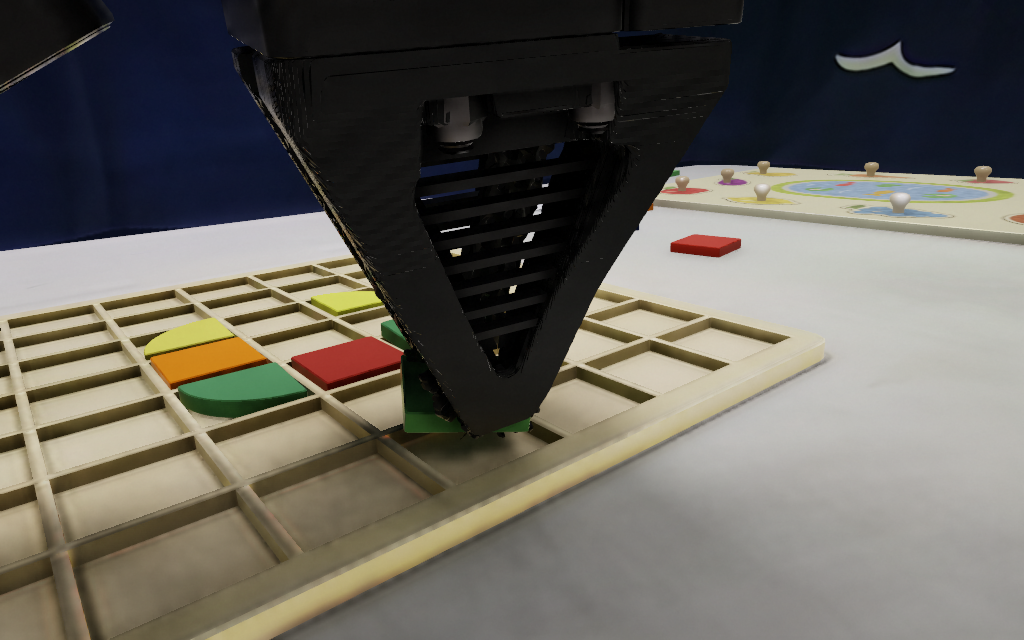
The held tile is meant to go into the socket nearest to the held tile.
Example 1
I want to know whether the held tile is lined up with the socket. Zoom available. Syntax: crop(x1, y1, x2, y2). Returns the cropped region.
crop(290, 260, 660, 630)
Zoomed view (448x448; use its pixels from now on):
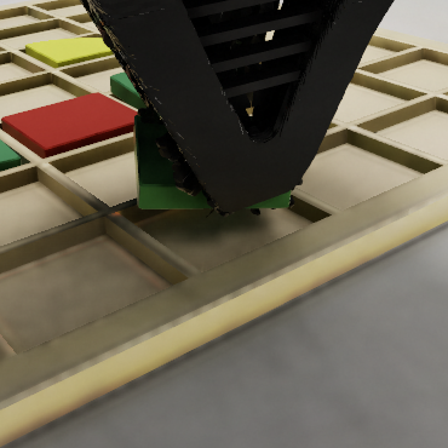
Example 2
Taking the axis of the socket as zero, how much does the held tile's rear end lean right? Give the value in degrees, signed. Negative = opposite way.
8
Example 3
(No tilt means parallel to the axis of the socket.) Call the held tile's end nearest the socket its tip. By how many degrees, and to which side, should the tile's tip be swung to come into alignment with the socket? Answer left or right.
8 degrees, right
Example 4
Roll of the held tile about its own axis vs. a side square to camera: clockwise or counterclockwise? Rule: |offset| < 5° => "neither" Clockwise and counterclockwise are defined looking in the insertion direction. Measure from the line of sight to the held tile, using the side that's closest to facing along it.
counterclockwise
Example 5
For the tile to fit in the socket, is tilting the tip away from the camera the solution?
No
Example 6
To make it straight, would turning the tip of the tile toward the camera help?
Yes
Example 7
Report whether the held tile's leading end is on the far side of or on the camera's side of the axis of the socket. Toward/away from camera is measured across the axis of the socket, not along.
far side
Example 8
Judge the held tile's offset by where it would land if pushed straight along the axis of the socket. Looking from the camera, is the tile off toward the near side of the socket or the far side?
Far side
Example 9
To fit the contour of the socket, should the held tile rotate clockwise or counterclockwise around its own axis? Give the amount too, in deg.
counterclockwise, 28°
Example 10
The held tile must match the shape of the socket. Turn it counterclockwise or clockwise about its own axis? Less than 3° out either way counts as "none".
counterclockwise
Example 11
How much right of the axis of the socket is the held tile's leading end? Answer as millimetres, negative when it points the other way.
-2
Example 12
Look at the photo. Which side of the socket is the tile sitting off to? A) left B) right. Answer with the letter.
A
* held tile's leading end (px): [206, 169]
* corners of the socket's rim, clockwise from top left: [116, 211], [239, 166], [333, 215], [201, 274]
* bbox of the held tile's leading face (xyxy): [133, 135, 289, 210]
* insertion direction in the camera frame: [0.04, 0.95, 0.31]
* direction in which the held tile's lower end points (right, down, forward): [-0.11, 0.91, 0.39]
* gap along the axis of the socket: 6 mm
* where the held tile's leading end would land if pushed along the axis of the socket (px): [208, 197]
